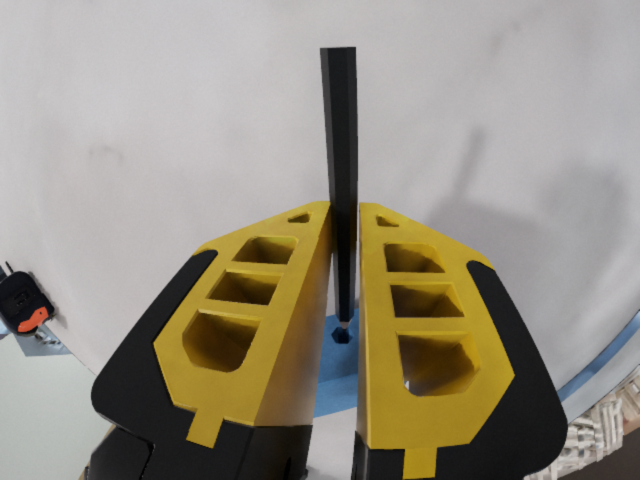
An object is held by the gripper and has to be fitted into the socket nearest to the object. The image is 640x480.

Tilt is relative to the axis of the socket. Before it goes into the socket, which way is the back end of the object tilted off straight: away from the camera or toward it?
The back end is tilted 2.5° toward the camera.
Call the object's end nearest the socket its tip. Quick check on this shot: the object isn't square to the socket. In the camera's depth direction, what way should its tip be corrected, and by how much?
Toward the camera, 2.5°
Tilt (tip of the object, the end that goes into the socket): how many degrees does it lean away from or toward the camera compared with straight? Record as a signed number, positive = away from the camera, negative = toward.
2.5°
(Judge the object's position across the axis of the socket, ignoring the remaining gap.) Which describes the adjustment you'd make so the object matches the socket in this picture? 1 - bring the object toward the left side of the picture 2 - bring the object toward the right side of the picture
1
